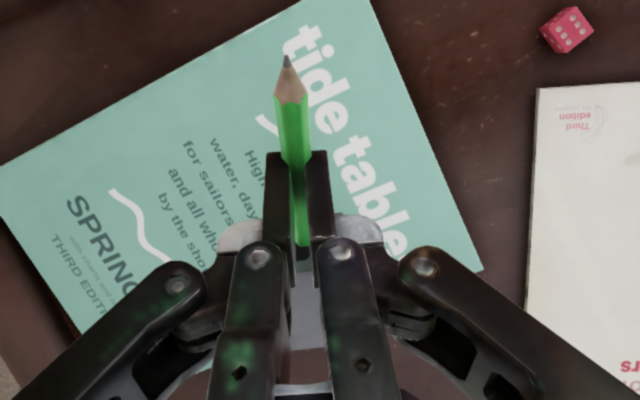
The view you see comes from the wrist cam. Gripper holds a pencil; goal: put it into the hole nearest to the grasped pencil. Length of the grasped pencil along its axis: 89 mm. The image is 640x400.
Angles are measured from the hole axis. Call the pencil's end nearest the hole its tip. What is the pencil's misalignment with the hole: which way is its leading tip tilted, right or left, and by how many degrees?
Left, 2 degrees

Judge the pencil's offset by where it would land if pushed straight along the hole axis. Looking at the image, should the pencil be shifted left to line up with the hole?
Yes

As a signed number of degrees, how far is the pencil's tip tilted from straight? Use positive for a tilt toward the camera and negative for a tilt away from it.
-20°

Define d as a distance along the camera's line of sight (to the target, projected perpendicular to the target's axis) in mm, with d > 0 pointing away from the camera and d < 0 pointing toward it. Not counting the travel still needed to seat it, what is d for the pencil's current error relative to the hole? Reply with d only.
1.8

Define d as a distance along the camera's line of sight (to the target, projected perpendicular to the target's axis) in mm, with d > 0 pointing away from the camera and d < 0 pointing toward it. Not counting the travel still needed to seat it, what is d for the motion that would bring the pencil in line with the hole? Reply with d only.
-1.8
